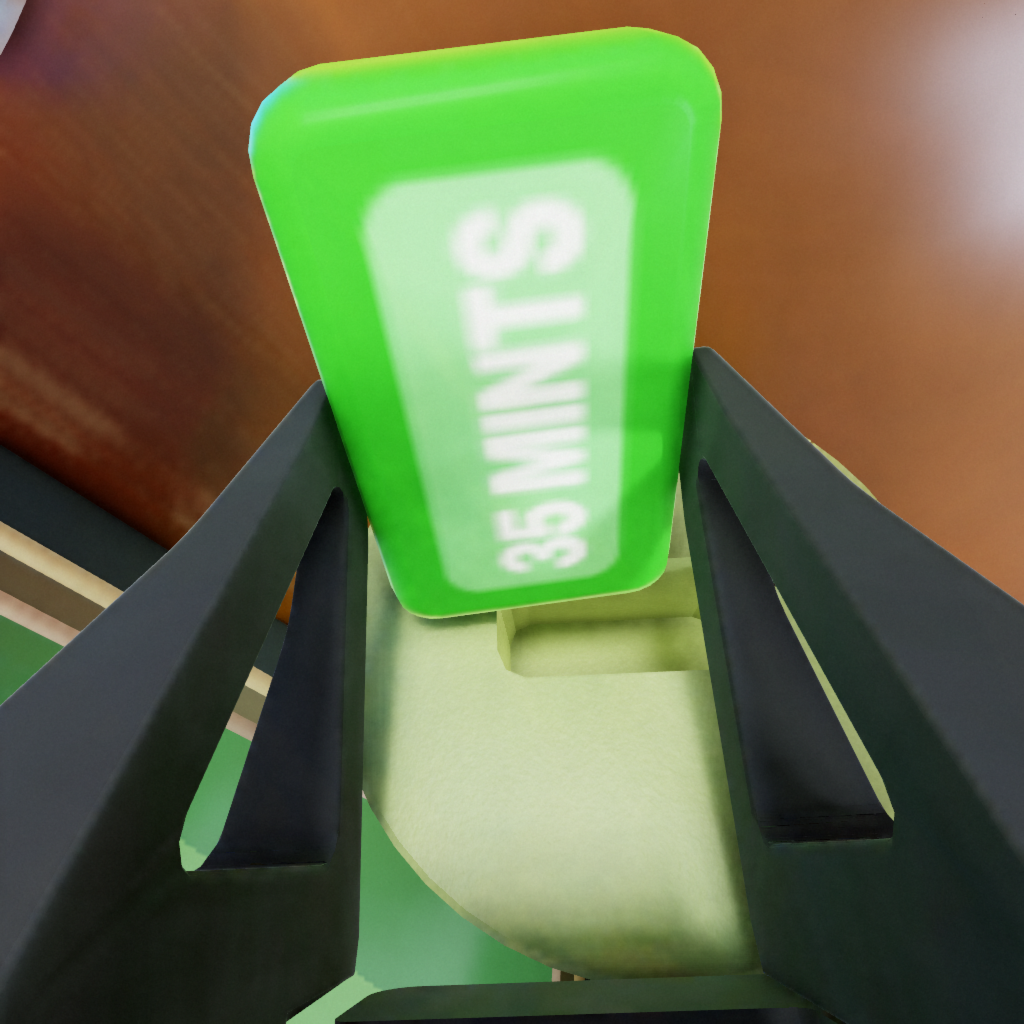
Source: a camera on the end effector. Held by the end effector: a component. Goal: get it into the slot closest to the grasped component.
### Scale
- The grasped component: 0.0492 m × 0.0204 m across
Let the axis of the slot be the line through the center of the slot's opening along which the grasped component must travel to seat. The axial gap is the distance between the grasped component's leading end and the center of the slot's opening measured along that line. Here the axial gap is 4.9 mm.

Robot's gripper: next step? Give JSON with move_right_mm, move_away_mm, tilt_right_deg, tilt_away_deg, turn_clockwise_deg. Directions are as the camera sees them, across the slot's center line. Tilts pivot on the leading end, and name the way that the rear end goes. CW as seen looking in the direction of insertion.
{"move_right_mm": 19.4, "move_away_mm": -4.1, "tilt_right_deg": 4, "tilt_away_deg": -19, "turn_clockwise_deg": 6}

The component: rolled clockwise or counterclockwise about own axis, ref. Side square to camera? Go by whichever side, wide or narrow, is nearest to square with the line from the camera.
counterclockwise

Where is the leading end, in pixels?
[530, 574]

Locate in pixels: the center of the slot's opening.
[630, 614]

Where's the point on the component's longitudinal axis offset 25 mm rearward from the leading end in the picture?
[519, 472]

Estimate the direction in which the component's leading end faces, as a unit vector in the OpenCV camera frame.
[0.09, 0.74, 0.67]

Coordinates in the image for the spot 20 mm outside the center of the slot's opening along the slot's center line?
[642, 573]

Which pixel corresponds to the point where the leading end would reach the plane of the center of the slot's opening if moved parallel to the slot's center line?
[531, 584]

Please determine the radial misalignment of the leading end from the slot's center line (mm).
19.8
